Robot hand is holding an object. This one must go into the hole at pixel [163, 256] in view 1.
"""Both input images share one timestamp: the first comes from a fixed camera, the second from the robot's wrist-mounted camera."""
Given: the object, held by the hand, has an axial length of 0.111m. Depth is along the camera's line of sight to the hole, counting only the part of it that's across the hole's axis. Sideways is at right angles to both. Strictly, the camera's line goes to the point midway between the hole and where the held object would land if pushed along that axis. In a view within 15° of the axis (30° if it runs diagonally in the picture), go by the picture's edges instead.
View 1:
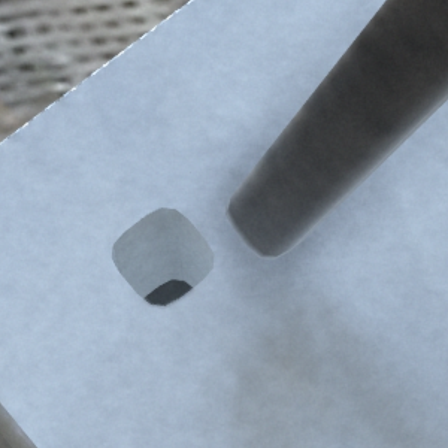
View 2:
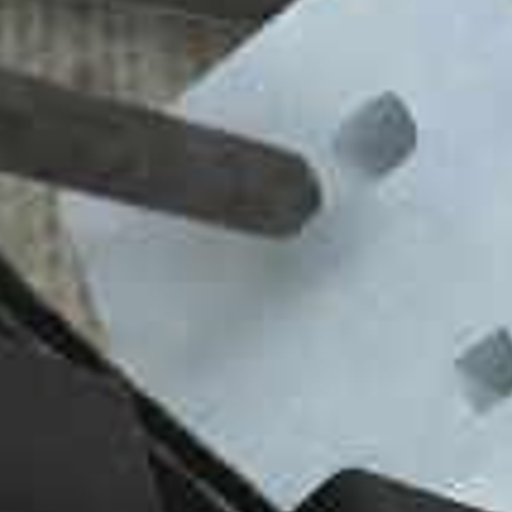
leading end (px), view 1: (268,217)
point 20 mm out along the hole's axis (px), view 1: (152,190)
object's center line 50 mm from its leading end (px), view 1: (424,46)
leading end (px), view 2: (294,199)
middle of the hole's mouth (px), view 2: (374,140)
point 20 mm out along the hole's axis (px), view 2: (247,50)
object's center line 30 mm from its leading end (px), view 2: (45,132)
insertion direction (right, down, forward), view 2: [0.68, 0.39, 0.63]
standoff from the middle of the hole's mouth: 10.0 mm
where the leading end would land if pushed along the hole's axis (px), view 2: (357,240)
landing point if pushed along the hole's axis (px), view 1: (267,249)
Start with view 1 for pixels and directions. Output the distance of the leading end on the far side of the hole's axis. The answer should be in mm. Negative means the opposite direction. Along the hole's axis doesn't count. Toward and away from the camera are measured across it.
0.1
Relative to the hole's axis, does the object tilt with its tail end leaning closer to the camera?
yes
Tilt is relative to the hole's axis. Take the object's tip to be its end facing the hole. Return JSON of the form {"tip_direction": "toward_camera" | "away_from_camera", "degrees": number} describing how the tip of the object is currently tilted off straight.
{"tip_direction": "away_from_camera", "degrees": 4.8}
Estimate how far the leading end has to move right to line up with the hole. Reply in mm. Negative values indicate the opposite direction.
-10.0
